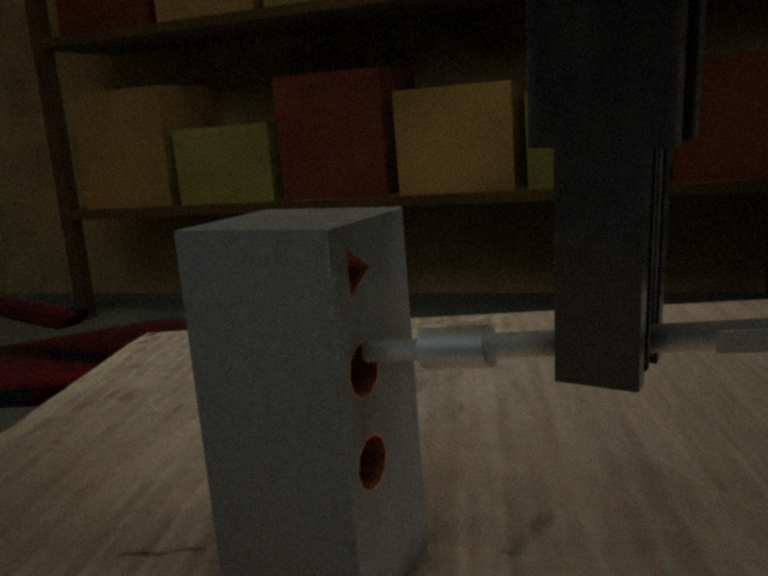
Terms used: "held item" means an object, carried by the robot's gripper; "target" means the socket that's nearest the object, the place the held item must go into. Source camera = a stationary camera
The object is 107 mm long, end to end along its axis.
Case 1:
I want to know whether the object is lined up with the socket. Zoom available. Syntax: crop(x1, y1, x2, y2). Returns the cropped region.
crop(290, 260, 500, 470)
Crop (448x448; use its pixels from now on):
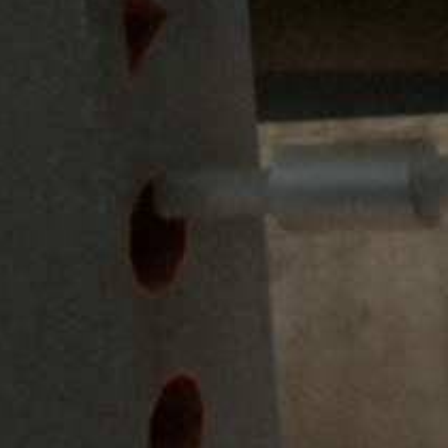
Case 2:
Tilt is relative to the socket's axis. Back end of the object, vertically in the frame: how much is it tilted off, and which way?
6°, up
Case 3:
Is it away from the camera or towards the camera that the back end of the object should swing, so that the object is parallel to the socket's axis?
away
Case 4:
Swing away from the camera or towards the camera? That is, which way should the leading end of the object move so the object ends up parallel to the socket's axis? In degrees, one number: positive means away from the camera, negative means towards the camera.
-3
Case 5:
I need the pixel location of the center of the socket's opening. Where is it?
(158, 233)
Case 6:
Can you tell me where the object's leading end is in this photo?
(164, 195)
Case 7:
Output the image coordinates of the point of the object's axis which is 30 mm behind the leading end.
(424, 184)
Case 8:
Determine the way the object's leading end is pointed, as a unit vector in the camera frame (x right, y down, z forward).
[-0.86, 0.08, 0.51]
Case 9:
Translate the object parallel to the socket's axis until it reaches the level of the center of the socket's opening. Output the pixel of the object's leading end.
(155, 195)
